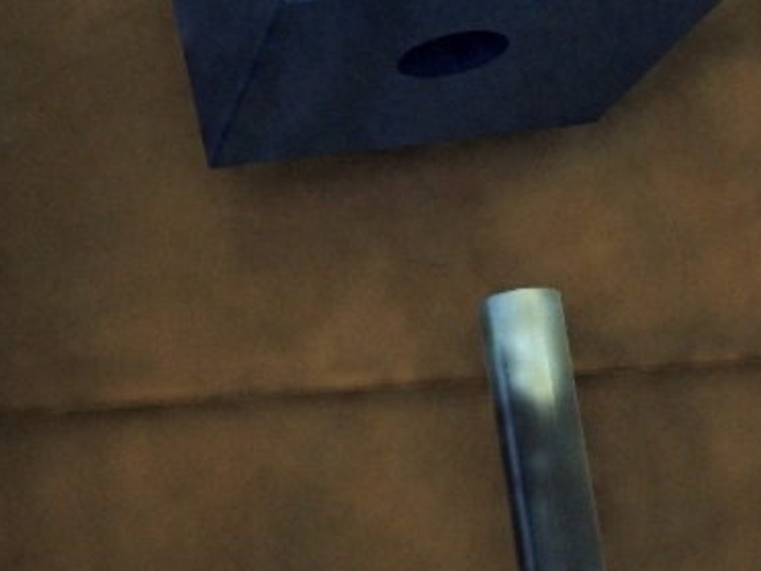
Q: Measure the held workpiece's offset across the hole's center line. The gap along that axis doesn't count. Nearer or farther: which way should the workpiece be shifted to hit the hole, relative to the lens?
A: Nearer
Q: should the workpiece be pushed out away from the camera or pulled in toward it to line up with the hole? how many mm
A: pulled in toward the camera, 1.8 mm
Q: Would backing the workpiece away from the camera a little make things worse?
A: Yes
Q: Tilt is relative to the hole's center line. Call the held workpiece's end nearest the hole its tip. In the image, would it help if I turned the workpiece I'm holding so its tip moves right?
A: No
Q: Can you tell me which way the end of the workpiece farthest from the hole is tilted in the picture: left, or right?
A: Left
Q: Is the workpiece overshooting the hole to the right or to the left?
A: right
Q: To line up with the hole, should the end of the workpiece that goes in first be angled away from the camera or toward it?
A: toward
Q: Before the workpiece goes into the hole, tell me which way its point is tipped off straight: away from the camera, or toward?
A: Away
